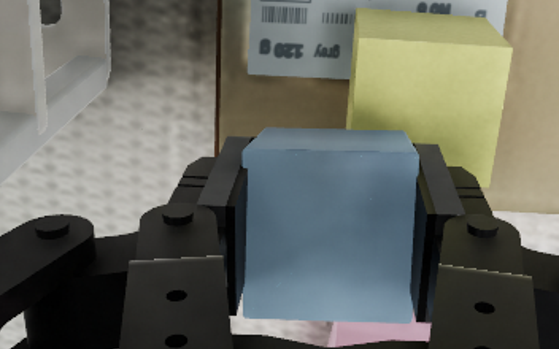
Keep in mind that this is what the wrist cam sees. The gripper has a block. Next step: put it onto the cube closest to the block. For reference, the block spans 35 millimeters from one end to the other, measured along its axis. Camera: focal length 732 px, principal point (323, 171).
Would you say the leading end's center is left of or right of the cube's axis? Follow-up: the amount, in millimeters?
left, 23.2 mm
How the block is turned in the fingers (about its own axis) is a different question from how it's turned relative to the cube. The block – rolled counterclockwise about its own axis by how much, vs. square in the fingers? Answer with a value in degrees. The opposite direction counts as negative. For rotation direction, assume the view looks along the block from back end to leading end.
1
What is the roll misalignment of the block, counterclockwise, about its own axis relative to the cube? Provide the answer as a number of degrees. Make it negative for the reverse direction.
3
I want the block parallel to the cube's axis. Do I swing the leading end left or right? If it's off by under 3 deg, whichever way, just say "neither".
neither
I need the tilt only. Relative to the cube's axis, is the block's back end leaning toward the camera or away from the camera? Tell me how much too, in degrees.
toward, 13 deg
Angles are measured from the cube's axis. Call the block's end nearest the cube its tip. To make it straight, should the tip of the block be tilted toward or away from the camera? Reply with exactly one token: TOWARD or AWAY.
TOWARD
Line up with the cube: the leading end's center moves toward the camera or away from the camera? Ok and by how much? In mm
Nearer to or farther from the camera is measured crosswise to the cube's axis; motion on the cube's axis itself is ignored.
toward, 17.7 mm
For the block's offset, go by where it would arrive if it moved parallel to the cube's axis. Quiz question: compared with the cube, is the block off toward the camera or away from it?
Away from it
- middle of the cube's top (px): (426, 115)
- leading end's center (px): (333, 199)
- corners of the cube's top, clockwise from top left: (357, 35), (514, 47), (489, 189), (345, 178)
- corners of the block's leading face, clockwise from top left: (263, 127), (405, 130), (400, 269), (263, 265)
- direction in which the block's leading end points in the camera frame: [0.04, -0.17, 0.98]
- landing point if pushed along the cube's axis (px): (333, 189)
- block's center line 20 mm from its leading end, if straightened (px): (329, 239)
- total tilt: 13 deg
